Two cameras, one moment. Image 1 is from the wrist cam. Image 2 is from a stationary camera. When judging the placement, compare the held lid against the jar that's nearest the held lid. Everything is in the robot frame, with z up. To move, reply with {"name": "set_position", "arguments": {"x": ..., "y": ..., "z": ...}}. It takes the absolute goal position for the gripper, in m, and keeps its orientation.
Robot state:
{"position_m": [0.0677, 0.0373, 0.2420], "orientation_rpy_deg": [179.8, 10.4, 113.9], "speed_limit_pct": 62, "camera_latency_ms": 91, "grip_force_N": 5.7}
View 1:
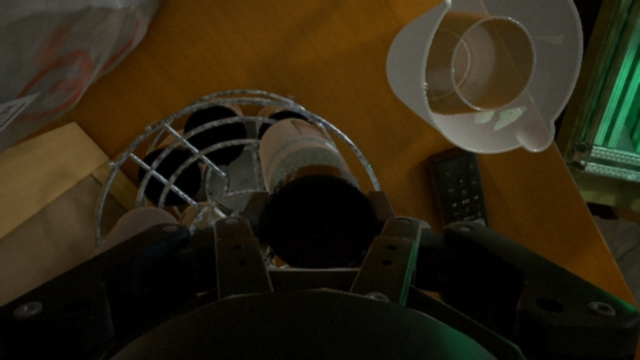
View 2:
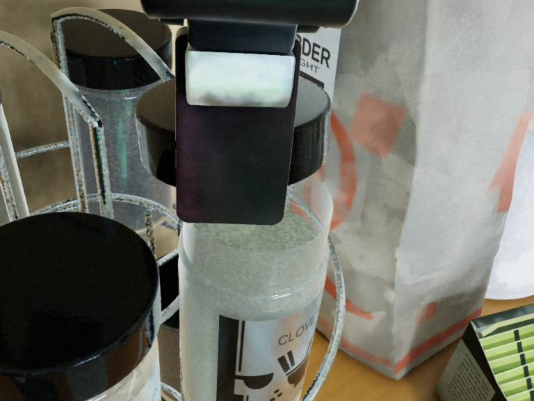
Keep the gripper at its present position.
{"name": "set_position", "arguments": {"x": 0.0677, "y": 0.0373, "z": 0.2420}}
